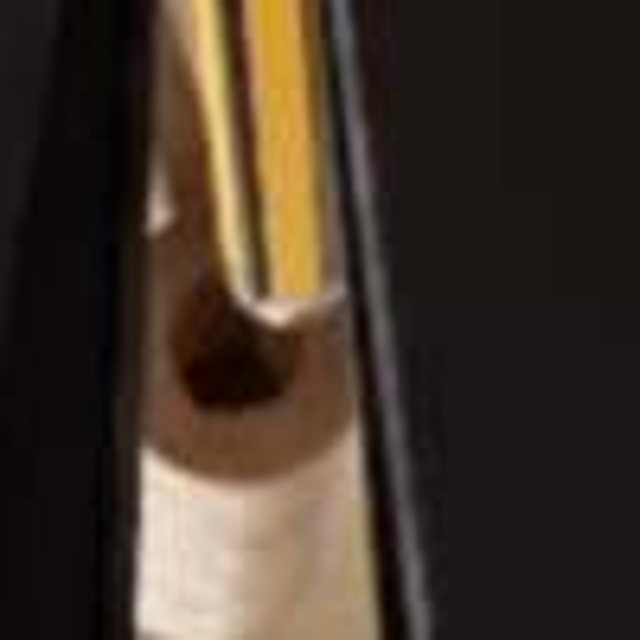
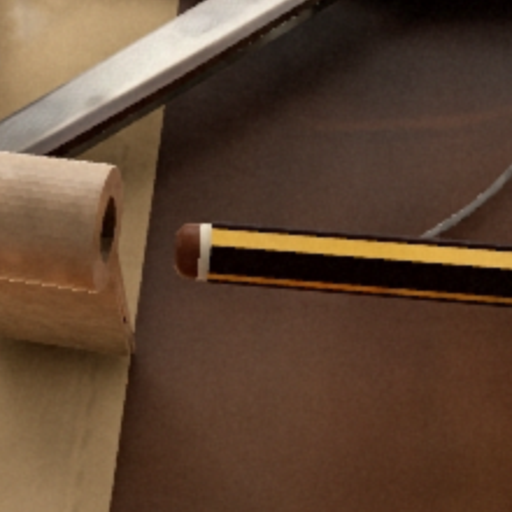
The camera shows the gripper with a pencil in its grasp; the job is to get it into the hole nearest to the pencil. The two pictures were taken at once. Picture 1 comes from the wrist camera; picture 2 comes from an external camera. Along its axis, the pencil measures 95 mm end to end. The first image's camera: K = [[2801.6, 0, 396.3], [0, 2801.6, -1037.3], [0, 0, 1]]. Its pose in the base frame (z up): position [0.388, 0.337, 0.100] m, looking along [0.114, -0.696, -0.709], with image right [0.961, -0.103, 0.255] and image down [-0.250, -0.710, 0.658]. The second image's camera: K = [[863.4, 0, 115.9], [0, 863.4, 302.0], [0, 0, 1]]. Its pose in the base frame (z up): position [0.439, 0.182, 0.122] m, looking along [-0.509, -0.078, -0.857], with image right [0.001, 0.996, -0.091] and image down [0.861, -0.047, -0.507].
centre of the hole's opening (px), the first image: (237, 338)
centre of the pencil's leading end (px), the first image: (289, 276)
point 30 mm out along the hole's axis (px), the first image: (283, 78)
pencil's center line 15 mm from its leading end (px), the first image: (277, 133)
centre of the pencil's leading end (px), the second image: (175, 249)
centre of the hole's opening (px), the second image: (108, 229)
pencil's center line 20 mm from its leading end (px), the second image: (347, 263)
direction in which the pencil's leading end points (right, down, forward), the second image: [-0.99, -0.08, 0.07]
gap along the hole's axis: 8.6 mm
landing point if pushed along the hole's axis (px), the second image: (103, 239)
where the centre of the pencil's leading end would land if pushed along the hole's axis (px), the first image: (275, 344)
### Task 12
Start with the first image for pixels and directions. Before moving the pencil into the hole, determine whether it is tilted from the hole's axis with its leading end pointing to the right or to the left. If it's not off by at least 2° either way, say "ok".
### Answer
right
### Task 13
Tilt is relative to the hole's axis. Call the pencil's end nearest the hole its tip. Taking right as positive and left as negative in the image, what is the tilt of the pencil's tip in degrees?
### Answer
8°
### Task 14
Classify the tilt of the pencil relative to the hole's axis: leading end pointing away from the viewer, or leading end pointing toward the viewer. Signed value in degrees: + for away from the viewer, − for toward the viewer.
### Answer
-1
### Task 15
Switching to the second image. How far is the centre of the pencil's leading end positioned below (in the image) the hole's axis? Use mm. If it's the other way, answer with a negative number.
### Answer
+1.3
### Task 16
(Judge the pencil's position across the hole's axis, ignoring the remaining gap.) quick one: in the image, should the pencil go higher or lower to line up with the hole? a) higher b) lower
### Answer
a
